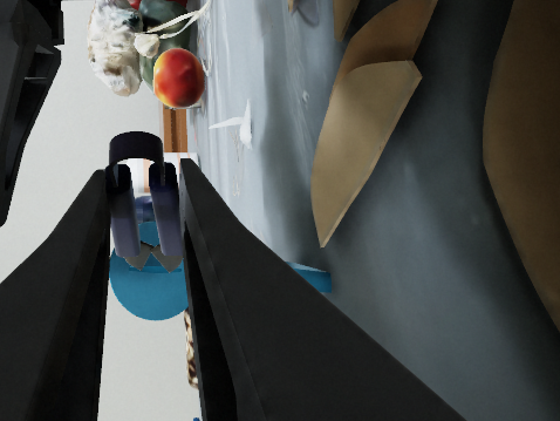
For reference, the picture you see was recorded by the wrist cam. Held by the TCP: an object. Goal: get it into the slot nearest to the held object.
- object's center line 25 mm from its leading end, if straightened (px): (156, 279)
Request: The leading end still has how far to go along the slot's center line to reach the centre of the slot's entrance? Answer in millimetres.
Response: Can't tell exactly from nearly end-on: roughly 8 to 29 mm. A side view would help.
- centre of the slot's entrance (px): (155, 269)
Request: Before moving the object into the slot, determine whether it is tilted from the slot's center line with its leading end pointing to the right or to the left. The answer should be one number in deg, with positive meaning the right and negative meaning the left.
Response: 3
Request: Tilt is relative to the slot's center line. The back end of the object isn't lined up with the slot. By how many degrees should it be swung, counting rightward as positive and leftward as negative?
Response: +3°
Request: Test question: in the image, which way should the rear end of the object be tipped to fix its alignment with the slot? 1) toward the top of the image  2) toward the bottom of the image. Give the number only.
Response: 2
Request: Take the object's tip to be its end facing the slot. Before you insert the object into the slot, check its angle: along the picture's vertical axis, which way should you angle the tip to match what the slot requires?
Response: Up
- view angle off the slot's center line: 6°
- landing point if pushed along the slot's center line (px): (154, 268)
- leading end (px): (155, 271)
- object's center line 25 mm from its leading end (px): (152, 252)
